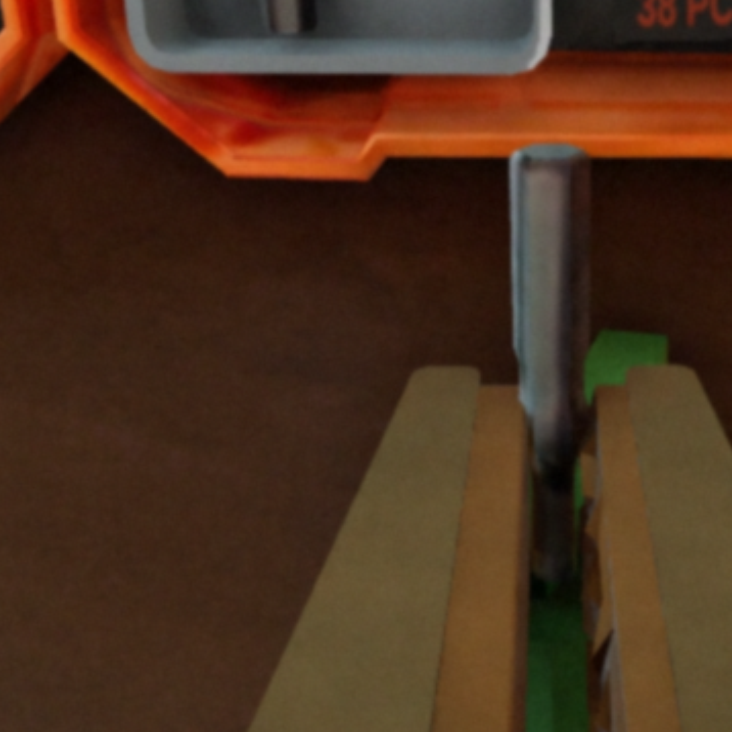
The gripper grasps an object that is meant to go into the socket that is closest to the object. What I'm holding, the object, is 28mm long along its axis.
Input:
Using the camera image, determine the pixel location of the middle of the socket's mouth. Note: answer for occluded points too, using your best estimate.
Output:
(523,574)
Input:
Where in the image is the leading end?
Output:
(553,572)
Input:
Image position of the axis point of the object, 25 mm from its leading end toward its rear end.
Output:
(550,202)
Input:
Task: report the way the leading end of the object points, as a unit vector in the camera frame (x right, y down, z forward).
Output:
[0.02, 0.94, 0.33]
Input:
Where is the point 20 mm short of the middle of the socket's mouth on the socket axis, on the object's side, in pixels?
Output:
(514,305)
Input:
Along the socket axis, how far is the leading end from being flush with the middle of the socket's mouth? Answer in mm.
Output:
2.4 mm
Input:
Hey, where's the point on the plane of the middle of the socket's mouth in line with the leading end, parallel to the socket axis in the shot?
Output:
(554,602)
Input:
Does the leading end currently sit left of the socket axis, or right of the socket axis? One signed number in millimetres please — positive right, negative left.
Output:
2.0
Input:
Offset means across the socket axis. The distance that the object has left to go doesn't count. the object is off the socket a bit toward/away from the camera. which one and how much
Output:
toward, 3.0 mm
